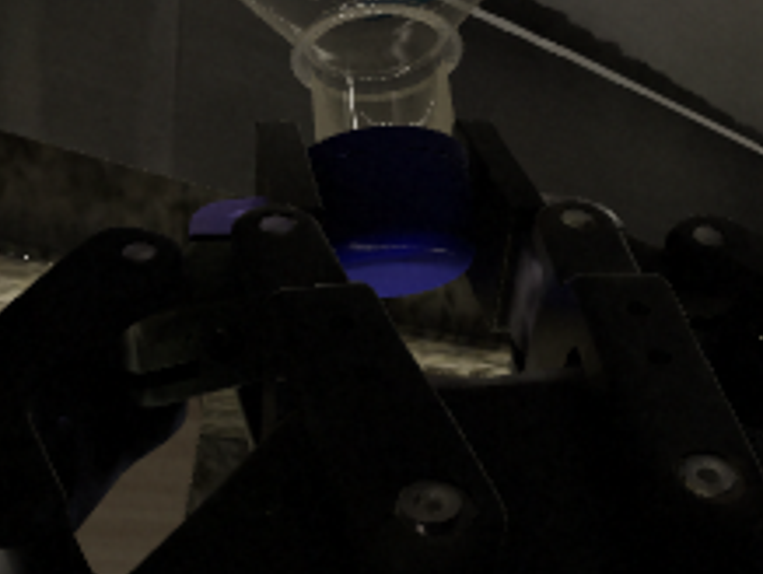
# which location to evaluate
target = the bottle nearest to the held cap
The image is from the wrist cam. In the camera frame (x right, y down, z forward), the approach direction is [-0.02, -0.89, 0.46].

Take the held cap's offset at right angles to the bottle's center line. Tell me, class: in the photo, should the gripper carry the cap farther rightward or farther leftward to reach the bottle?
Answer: It should carry it farther rightward.
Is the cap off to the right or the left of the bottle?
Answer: It's off to the left.
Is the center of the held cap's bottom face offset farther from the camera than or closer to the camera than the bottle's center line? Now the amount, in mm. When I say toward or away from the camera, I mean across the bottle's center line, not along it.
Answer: Closer, 5 mm
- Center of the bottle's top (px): (387, 156)
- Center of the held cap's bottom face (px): (380, 165)
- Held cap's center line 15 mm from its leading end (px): (387, 247)
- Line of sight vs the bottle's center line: 64 degrees
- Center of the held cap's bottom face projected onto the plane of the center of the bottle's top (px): (377, 143)
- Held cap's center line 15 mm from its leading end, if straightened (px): (387, 247)
